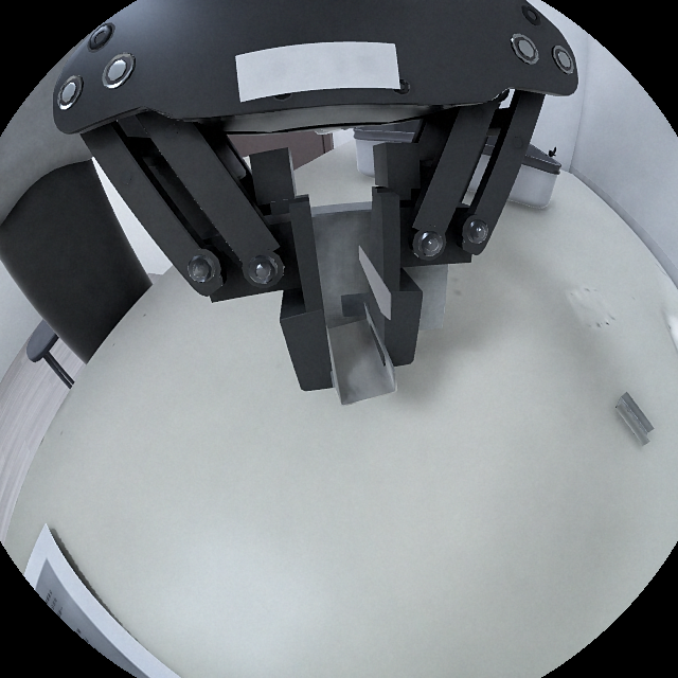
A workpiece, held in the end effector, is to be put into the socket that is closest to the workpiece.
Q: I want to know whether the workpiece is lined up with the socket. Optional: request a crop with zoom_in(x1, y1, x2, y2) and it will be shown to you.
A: zoom_in(270, 240, 440, 410)
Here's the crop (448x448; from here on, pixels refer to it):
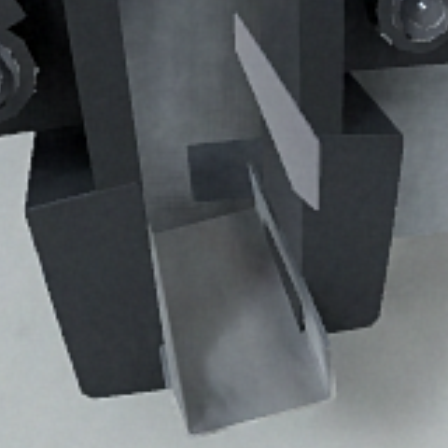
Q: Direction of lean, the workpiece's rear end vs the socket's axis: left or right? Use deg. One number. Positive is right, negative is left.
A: 4
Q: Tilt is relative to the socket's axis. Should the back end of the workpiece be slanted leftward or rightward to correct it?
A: It should be slanted leftward.
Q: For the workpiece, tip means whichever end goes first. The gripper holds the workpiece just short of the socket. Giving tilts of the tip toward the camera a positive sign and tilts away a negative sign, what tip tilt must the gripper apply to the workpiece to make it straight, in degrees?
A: -4°
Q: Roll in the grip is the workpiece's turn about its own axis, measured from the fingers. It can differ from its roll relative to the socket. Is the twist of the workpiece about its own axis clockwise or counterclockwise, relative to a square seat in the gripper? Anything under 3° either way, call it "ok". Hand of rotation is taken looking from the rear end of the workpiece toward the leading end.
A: counterclockwise
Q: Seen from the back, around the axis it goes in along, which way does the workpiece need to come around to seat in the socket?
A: Clockwise
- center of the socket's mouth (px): [248, 168]
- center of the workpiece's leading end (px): [199, 199]
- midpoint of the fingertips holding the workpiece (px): [225, 323]
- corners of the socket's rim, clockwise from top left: [186, 145], [306, 133], [307, 191], [192, 203]
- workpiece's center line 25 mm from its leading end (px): [248, 370]
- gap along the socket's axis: 6 mm
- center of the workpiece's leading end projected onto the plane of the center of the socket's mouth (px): [195, 174]
